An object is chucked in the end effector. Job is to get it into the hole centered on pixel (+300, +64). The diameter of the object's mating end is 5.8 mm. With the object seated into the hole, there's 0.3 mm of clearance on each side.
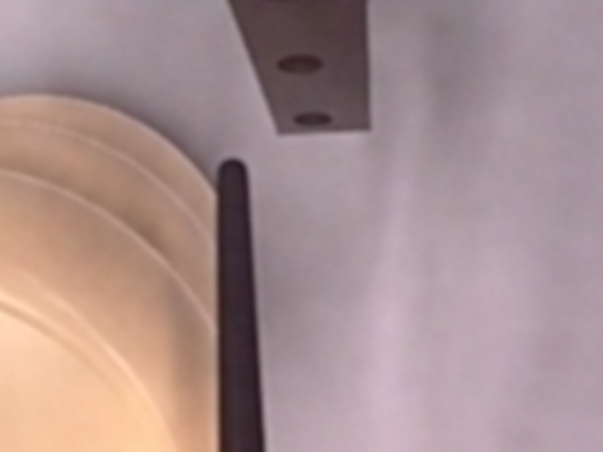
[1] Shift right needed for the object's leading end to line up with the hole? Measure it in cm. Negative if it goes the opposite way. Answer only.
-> 0.95
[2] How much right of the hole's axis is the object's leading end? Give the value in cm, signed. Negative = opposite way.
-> -0.95
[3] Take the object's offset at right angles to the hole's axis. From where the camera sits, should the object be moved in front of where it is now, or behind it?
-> in front
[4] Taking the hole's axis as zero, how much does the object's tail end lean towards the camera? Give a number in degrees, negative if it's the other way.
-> 8.3
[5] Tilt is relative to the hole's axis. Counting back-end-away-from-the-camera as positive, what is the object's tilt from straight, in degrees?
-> -8.3 degrees
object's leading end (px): x=232, y=160
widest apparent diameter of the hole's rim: 47 px
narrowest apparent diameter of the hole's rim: 20 px
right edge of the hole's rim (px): x=323, y=64
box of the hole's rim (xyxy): [276, 54, 323, 74]
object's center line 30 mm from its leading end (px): x=239, y=375
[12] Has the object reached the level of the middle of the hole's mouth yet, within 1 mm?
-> no
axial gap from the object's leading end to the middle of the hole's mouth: 1.34 cm
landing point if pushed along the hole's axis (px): x=231, y=72
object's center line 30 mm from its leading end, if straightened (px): x=236, y=379
